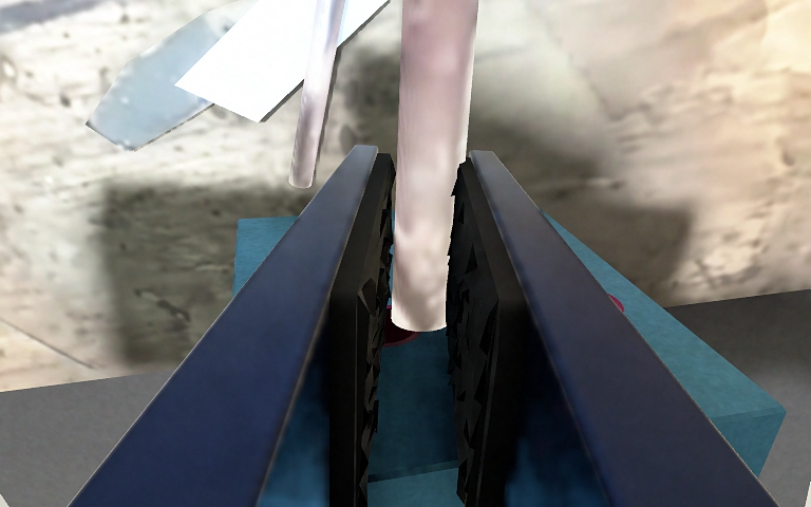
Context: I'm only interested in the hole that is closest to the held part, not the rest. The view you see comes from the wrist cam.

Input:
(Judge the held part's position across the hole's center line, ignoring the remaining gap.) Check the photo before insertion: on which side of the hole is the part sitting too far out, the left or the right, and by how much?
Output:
The right, 6.4 mm
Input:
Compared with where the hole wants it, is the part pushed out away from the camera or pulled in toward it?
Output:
Pulled in
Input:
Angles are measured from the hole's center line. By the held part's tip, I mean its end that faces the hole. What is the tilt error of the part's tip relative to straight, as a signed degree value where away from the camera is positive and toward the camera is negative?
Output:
-4.3°
